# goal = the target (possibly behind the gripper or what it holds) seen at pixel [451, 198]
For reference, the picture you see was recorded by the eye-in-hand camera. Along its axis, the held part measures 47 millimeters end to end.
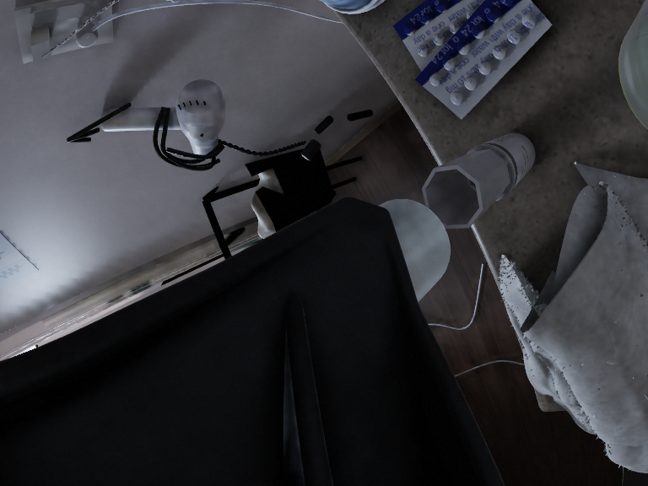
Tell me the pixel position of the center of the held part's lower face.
x=410, y=242

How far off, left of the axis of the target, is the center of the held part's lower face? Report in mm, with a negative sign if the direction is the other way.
3.0

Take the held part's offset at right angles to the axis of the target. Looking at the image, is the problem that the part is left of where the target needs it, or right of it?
It's left of it.

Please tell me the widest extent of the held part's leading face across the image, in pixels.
91 px

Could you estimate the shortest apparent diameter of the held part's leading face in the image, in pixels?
72 px

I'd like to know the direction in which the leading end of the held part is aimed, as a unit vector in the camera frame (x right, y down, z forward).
[0.68, -0.36, 0.64]

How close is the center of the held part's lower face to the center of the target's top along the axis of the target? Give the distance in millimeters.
22.6 mm

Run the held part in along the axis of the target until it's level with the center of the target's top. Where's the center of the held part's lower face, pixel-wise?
x=439, y=220

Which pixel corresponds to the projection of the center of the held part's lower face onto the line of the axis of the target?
x=422, y=217

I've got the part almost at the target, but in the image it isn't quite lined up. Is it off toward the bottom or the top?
bottom

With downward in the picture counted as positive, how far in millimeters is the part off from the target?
+9.9 mm
